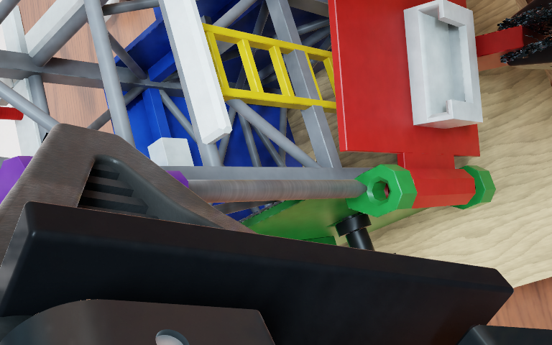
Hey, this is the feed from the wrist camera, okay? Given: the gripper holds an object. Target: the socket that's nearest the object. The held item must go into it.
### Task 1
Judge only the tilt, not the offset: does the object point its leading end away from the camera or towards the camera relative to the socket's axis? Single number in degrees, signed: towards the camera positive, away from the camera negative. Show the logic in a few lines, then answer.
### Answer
If it were straight, the object would be seen about 34° from end-on
It's seen about 35° from end-on
Its back end leans 35 - 34 = 1° away from the camera, so its leading end points towards the camera
=> 1

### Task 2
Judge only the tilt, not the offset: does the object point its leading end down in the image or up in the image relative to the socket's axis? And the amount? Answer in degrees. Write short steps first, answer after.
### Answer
Leading end at (365, 188)
50 mm back along its center line: (261, 190)
If it were straight, that would be at (263, 191)
The difference has a component of 1.5 px up in the image
At about 3.57 px/mm, that's 1.5 / 3.57 = 0.4 mm
Its back end leans asin(0.4 / 50) = 0° that way
=> 0 degrees

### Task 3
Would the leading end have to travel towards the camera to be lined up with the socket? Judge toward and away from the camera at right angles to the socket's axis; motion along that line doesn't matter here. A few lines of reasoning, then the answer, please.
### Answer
Leading end at (365, 188), socket at (378, 191)
Gap along the axis ≈ 0.9 mm
Pushed straight in, it lands at (366, 188)
Its miss has a component of 12.0 px away from the camera
Scale that way ≈ 2.51 px/mm
Offset = 12.0 / 2.51 = 4.8 mm
=> Yes

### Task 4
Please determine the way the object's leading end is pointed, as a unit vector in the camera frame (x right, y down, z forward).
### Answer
[0.68, 0.01, 0.73]

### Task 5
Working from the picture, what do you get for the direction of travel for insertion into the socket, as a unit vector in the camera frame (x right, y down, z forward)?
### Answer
[0.67, 0.00, 0.74]
